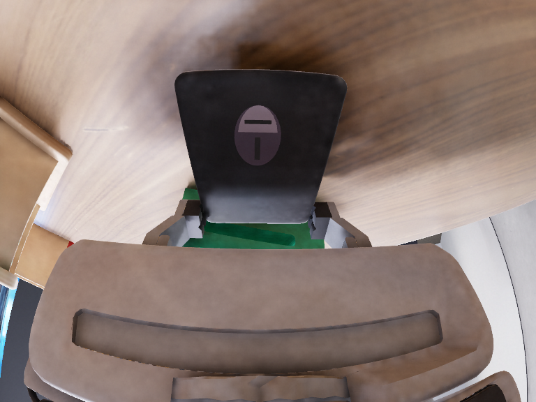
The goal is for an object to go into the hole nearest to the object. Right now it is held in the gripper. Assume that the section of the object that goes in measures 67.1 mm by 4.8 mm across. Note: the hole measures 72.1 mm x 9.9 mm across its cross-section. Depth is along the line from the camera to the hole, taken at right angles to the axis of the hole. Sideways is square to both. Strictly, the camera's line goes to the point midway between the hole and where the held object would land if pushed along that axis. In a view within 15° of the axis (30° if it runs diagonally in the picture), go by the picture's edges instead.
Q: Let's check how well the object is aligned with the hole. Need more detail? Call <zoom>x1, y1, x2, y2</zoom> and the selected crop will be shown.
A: <zoom>120, 20, 430, 330</zoom>
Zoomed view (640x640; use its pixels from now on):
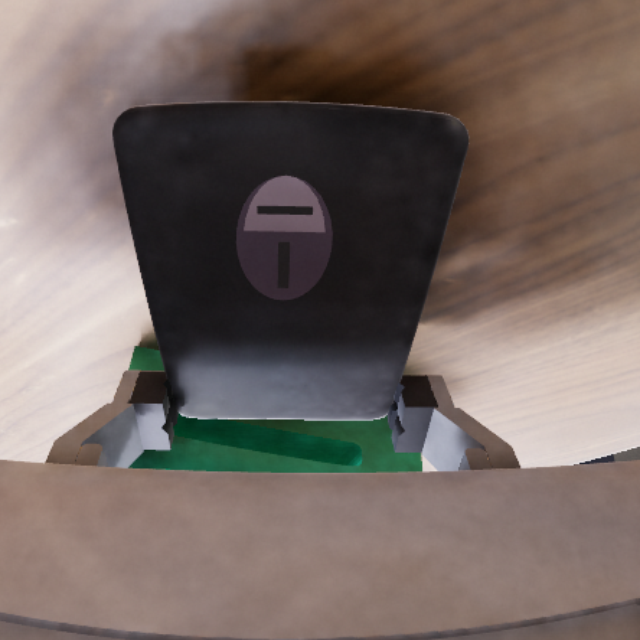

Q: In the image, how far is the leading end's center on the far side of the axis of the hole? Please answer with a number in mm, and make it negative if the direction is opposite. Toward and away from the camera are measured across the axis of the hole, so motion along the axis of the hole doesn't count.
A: -1

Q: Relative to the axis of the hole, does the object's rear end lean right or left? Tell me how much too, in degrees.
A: Left, 15°

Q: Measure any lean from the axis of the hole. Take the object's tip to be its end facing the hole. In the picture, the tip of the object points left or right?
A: right

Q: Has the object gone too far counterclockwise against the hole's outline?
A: Yes
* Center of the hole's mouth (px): [267, 440]
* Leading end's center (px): [283, 416]
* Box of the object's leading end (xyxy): [184, 409, 382, 421]
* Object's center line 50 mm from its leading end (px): [285, 301]
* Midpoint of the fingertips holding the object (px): [283, 387]
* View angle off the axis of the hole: 29°
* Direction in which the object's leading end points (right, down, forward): [-0.05, 0.61, 0.79]
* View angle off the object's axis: 33°
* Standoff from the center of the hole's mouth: 22 mm
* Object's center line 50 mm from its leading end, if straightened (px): [339, 319]
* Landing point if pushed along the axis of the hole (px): [267, 444]
